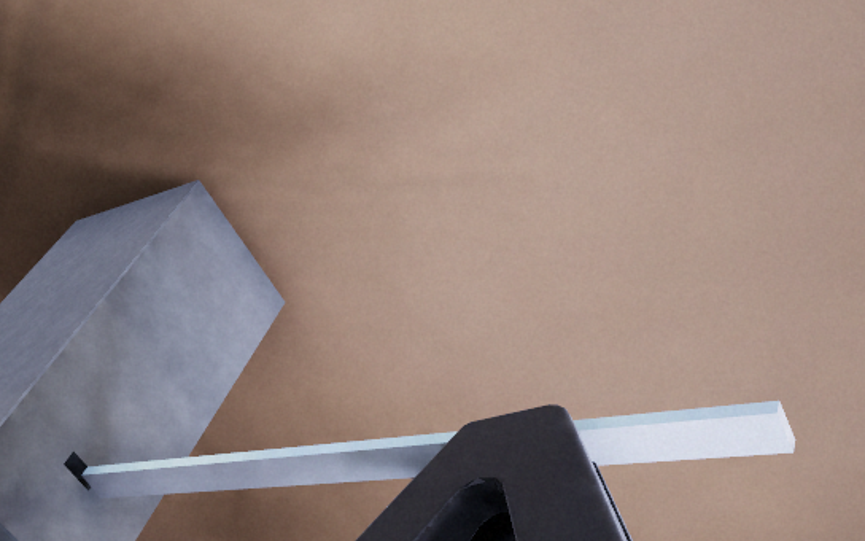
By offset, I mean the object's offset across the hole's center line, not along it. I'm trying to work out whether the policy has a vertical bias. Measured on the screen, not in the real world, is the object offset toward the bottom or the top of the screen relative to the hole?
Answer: Bottom
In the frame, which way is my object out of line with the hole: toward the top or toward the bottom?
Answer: bottom
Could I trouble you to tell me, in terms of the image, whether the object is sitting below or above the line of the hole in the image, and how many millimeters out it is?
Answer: Below, 2 mm
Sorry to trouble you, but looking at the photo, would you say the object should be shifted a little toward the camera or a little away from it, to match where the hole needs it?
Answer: toward
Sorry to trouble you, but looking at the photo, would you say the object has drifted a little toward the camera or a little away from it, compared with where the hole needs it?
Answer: away
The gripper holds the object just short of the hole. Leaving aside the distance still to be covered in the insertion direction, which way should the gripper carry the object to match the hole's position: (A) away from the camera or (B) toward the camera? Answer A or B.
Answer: B
